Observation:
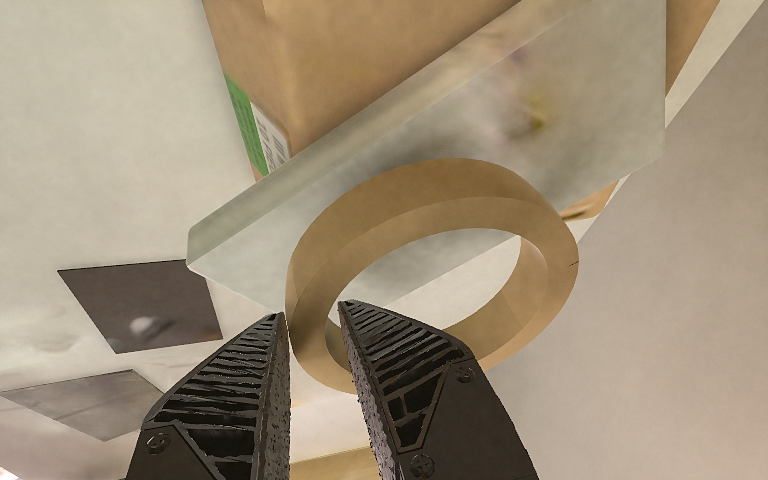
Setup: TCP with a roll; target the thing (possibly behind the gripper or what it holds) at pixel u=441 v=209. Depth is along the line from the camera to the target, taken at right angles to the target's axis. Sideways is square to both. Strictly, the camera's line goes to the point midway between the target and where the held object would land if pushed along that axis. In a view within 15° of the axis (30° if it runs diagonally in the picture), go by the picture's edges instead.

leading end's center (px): [422, 274]
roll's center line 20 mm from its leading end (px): [440, 318]
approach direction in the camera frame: [-0.25, -0.73, 0.64]
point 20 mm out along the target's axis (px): [459, 246]
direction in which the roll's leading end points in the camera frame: [-0.23, -0.65, 0.72]
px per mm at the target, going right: 2.5
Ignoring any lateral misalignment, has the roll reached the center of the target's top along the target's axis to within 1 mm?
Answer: no
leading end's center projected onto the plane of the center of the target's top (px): [402, 224]
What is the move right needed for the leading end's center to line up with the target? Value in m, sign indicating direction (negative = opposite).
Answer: +0.017
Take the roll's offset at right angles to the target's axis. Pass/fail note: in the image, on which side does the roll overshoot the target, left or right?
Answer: Left
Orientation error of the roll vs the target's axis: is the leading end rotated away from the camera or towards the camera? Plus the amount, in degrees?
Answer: away, 6 degrees
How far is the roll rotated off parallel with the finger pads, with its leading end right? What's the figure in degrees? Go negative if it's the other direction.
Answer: 0
